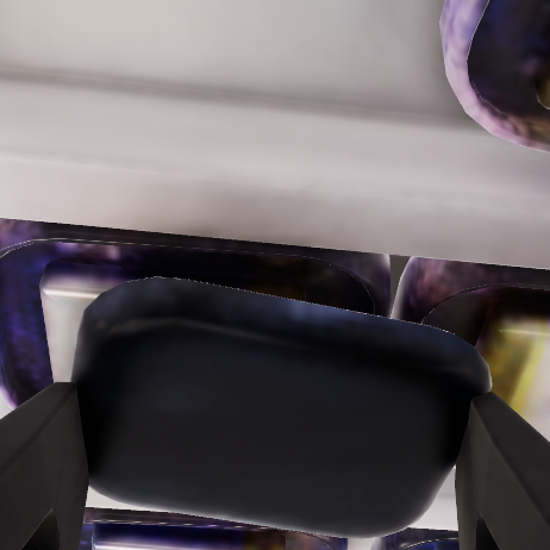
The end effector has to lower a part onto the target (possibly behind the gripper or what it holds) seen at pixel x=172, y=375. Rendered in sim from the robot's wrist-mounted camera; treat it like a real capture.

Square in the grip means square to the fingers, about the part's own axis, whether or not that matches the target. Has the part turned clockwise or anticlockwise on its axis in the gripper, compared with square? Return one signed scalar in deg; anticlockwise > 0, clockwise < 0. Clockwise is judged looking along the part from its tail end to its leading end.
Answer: -12

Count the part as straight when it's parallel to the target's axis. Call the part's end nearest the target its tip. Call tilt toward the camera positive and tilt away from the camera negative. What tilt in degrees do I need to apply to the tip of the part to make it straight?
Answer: +4°

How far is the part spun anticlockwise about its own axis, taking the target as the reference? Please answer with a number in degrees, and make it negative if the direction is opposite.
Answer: -8

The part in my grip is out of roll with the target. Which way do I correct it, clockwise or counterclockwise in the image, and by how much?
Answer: Counterclockwise, by 8°.

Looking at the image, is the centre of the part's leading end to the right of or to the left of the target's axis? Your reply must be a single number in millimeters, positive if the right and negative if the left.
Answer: 12

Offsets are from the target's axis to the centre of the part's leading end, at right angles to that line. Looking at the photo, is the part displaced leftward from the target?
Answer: No

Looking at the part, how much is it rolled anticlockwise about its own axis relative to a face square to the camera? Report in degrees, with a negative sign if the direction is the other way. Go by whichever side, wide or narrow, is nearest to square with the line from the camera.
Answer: -9

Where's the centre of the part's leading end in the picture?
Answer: (271, 416)

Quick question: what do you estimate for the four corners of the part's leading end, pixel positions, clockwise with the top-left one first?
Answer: (86, 258), (518, 341), (412, 535), (57, 481)

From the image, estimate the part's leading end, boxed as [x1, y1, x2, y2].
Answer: [57, 258, 518, 535]

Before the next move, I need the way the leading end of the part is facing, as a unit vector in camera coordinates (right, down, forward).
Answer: [0.00, -0.66, 0.75]

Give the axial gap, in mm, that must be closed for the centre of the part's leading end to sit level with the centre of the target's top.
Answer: 5 mm

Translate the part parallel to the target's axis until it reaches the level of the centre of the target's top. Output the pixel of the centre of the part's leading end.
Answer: (274, 384)
